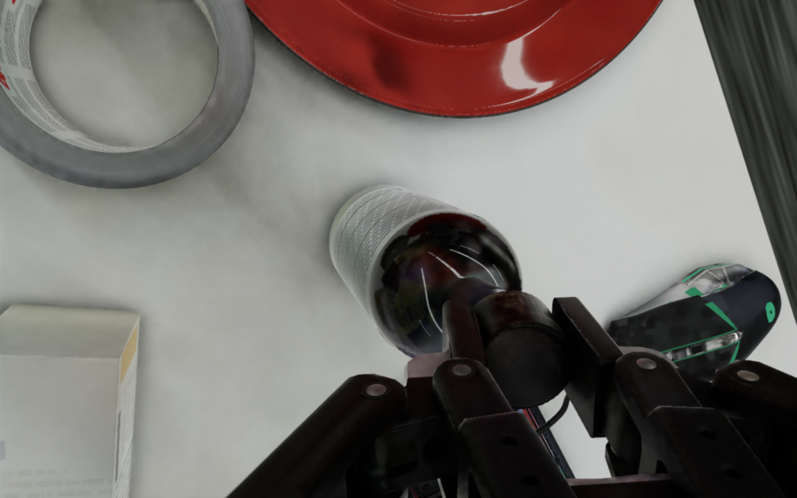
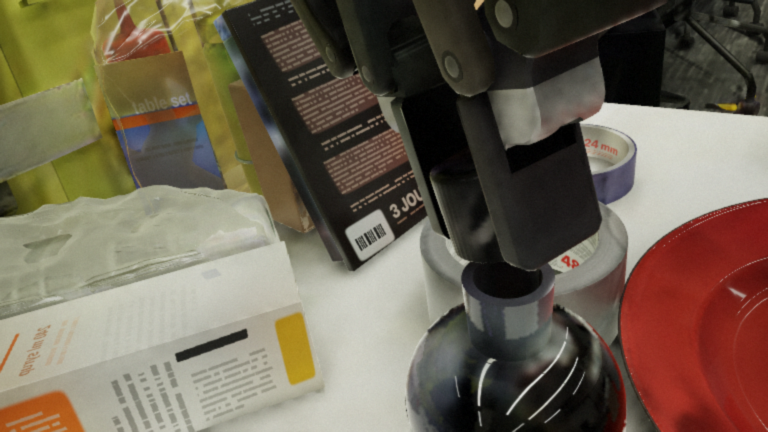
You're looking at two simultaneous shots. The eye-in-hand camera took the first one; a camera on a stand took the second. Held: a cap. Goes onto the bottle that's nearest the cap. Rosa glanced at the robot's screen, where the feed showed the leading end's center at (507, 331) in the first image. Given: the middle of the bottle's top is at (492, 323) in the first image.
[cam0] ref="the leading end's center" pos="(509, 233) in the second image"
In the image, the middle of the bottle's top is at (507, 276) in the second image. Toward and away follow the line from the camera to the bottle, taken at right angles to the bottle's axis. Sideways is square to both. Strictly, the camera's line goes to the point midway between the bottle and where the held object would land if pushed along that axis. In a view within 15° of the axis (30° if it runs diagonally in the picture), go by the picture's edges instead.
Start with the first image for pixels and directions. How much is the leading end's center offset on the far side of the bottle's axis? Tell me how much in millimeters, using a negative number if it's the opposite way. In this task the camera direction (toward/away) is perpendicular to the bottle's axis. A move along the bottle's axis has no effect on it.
-1
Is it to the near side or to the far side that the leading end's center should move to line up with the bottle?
far side
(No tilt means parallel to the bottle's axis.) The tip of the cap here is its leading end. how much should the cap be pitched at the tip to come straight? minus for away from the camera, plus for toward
+7°
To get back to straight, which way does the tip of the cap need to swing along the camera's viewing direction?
Toward the camera
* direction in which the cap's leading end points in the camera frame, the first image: [-0.03, -0.35, 0.94]
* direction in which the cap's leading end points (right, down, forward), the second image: [0.36, 0.87, 0.33]
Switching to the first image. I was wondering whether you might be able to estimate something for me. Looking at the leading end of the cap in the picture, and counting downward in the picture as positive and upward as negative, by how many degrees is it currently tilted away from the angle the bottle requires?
-15°
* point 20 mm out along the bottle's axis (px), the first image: (523, 347)
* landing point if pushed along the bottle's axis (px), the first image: (490, 318)
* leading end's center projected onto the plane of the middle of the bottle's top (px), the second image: (511, 272)
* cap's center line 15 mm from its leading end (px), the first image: (519, 358)
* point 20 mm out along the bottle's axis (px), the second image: (503, 205)
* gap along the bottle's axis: 11 mm
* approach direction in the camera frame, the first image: [-0.28, -0.22, 0.93]
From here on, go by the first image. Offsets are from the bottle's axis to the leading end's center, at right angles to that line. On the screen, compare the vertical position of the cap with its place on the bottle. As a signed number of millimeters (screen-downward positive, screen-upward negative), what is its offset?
-1 mm
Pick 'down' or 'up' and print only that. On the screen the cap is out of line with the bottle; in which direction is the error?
up
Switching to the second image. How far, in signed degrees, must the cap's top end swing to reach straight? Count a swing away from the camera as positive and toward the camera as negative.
-8°
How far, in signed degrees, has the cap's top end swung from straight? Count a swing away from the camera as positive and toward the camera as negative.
+8°
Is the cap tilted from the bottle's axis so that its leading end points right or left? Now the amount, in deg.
14° right
